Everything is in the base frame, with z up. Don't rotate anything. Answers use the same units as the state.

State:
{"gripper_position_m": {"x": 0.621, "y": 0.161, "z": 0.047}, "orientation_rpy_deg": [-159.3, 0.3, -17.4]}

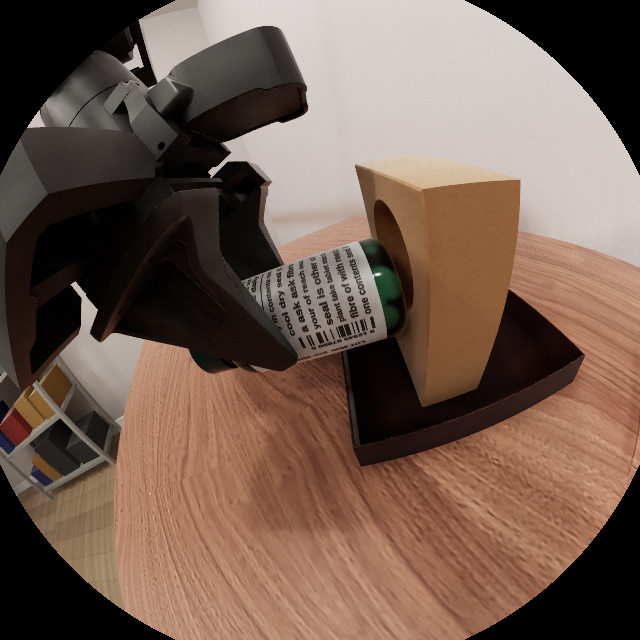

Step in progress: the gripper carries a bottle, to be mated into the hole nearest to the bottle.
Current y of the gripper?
0.161 m
